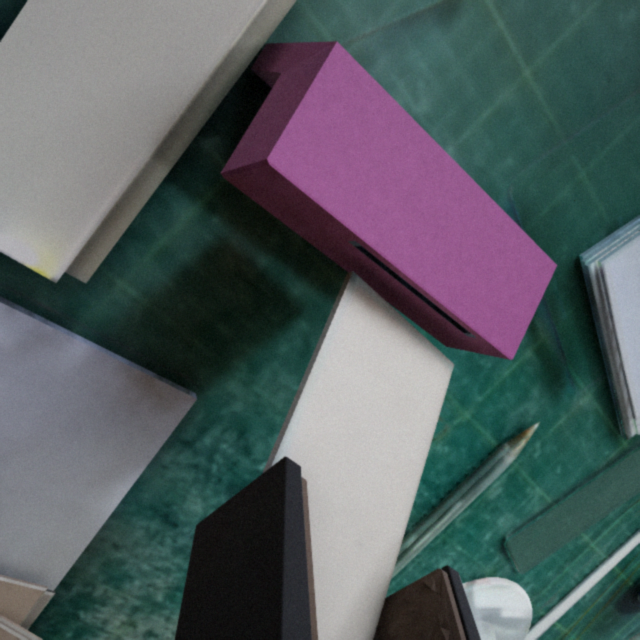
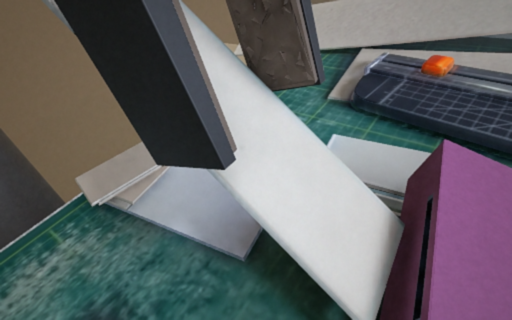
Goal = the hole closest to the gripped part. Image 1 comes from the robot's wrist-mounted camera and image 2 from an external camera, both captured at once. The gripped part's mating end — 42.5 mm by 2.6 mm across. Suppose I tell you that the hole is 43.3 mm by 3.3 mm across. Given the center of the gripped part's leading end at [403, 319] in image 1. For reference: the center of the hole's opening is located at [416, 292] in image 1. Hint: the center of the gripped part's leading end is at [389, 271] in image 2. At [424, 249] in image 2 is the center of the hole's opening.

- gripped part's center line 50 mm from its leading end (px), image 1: [343, 490]
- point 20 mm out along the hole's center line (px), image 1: [381, 361]
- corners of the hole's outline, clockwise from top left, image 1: [354, 246], [362, 246], [471, 334], [463, 332]
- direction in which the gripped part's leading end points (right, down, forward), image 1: [0.35, -0.79, 0.50]
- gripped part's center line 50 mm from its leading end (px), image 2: [275, 156]
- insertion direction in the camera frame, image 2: [0.87, 0.45, -0.20]
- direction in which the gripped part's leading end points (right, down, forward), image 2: [0.70, 0.71, -0.01]
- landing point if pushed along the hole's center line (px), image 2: [404, 280]
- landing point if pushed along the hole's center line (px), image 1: [411, 303]

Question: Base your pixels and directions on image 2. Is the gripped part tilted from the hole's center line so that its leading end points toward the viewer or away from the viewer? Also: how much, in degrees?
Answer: away, 12 degrees

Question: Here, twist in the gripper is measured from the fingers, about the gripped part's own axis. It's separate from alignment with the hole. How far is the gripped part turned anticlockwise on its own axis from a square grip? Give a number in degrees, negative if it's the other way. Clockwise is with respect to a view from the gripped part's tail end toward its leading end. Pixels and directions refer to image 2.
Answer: 1

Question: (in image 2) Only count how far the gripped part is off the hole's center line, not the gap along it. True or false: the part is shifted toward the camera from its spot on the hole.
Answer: False

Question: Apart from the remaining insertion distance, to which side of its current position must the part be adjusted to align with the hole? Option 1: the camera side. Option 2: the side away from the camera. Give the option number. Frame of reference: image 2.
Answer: 1

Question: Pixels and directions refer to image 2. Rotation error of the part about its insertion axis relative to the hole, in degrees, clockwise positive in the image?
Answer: -3

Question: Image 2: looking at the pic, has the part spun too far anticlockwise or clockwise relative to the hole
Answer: anticlockwise

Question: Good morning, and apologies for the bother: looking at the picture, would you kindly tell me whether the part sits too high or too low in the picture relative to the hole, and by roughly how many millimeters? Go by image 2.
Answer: Too low, by 10.9 mm

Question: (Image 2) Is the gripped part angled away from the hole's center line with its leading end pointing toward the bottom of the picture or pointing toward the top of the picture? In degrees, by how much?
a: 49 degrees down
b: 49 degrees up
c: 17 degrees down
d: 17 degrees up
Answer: c

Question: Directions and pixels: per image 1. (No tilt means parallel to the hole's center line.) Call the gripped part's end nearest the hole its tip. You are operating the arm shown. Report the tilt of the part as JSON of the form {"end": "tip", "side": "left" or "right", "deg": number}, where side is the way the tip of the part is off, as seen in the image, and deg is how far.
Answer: {"end": "tip", "side": "left", "deg": 7}
